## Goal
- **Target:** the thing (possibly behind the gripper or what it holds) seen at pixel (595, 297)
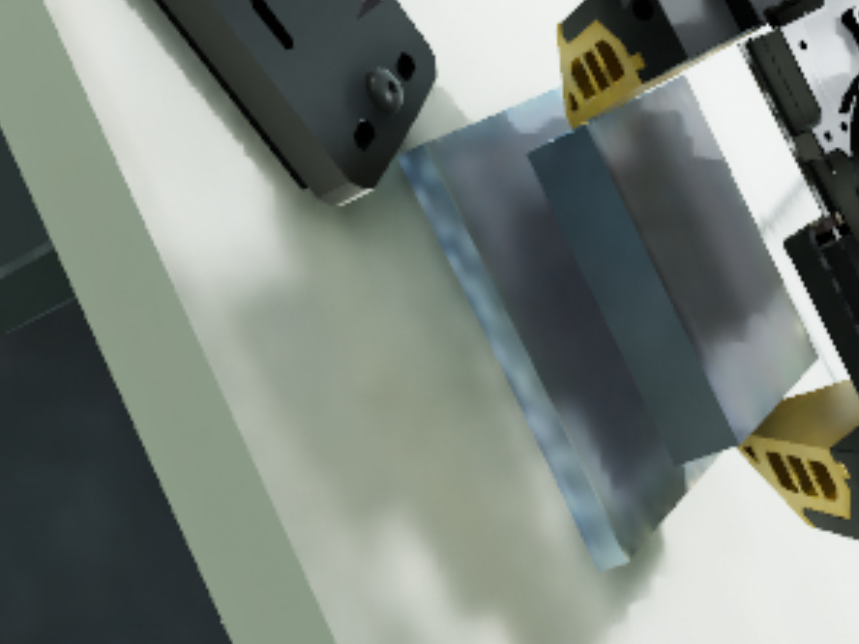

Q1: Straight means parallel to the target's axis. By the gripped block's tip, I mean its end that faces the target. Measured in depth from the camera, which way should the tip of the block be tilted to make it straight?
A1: Toward the camera
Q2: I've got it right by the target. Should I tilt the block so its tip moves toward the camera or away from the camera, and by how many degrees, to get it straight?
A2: Tip toward the camera, 4.0°
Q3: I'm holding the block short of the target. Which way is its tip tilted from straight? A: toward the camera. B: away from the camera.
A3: B
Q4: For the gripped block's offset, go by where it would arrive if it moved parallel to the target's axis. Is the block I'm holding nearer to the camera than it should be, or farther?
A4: It's farther than it should be.
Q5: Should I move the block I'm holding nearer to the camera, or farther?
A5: I should move it nearer.
